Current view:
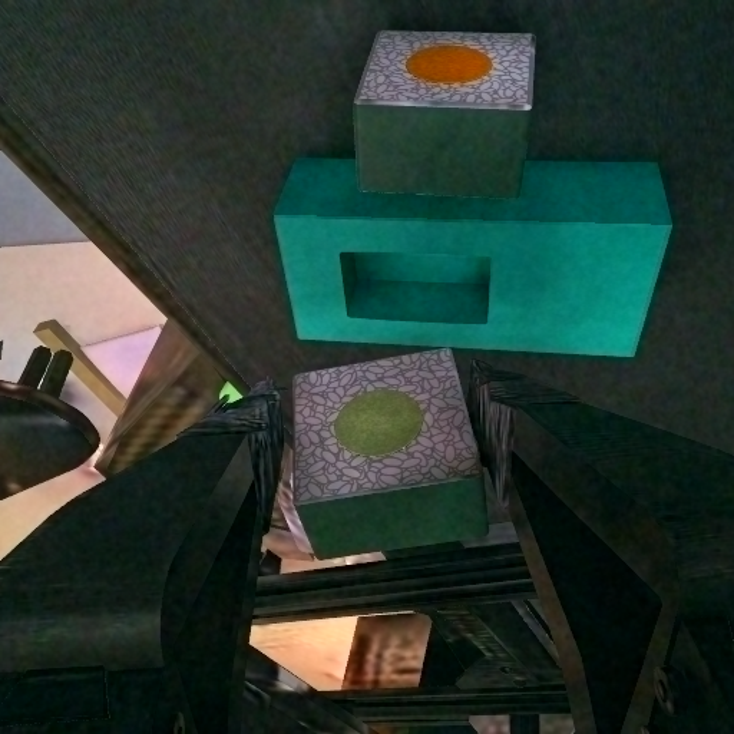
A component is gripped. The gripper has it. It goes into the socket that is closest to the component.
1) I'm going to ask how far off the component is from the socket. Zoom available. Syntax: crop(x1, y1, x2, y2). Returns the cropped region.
crop(140, 170, 590, 620)
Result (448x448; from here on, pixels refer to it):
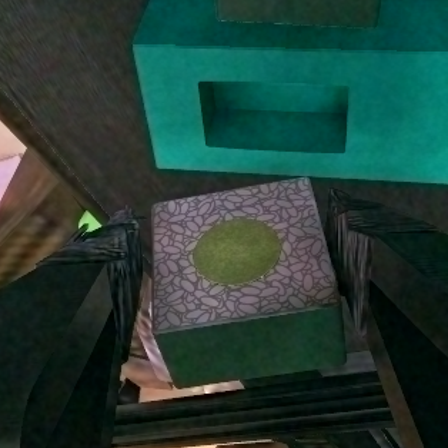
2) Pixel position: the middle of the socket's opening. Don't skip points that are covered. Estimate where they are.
(273, 118)
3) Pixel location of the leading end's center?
(236, 219)
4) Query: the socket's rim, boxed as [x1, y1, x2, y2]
[197, 79, 350, 154]
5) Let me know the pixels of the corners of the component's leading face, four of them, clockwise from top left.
(151, 201), (309, 173), (316, 235), (171, 260)
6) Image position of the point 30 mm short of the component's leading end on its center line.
(248, 322)
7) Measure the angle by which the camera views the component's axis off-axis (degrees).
46 degrees
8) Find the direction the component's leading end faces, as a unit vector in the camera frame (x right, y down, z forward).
[-0.07, -0.69, 0.72]
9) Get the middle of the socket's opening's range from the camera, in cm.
18.8 cm
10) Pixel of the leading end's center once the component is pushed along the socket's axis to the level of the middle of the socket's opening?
(254, 123)
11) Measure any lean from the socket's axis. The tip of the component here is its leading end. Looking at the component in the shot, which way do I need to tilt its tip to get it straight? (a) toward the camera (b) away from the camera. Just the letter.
a
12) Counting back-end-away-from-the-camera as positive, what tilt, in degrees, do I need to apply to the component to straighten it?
5 degrees
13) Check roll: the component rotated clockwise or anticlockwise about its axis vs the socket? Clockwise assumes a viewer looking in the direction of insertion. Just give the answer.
anticlockwise
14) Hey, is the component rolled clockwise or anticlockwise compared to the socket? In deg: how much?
anticlockwise, 6 degrees
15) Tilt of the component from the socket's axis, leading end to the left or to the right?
left
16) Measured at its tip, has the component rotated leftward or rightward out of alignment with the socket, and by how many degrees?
Leftward, 12°
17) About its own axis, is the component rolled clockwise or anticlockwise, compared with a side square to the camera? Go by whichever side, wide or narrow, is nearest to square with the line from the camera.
anticlockwise
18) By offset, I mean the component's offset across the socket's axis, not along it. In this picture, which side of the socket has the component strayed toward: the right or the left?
It has strayed toward the left.
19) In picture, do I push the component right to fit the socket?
Yes
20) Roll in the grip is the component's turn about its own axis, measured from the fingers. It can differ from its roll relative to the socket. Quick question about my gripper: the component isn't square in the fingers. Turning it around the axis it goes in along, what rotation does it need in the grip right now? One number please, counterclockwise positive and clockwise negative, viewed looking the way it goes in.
-8°
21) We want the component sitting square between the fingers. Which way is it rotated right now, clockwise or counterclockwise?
Right now it's rotated counterclockwise, by 8°.
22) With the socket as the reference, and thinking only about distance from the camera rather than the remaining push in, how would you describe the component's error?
Further from the camera than the target
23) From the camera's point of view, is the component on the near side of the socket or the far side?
The far side.
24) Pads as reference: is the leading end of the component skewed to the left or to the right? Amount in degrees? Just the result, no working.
0 degrees
